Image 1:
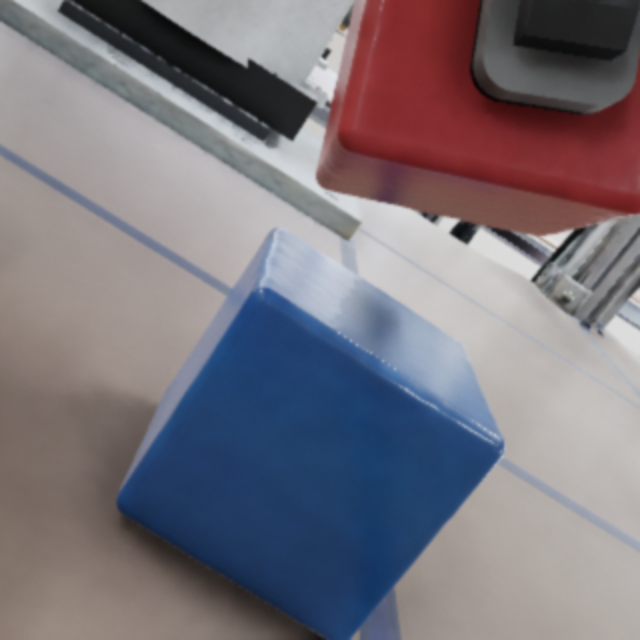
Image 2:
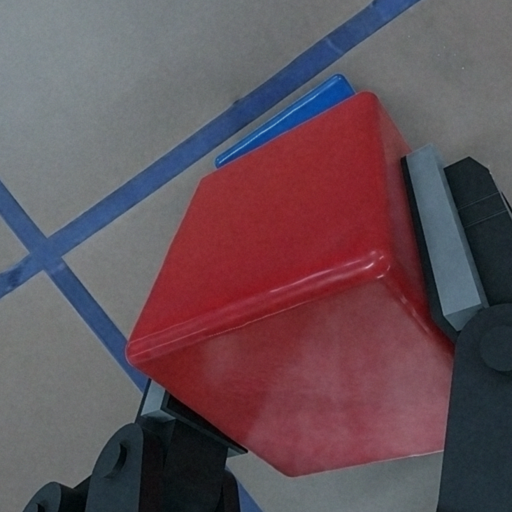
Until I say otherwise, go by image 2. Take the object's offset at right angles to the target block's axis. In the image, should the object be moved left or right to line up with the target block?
Left
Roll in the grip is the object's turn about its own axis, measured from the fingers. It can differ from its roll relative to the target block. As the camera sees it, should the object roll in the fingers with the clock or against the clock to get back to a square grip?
against the clock
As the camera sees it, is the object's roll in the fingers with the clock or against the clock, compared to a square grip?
with the clock
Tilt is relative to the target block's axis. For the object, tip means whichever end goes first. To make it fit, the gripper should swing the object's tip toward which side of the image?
Left
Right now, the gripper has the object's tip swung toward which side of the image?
Right
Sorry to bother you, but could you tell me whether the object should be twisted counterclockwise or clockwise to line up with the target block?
Counterclockwise
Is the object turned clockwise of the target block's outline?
Yes.
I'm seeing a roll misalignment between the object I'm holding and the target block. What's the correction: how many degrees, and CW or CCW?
2.3° CCW
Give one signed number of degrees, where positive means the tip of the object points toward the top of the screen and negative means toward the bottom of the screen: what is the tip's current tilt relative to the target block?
26.8
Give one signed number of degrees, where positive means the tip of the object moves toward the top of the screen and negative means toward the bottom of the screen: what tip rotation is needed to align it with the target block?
-26.8
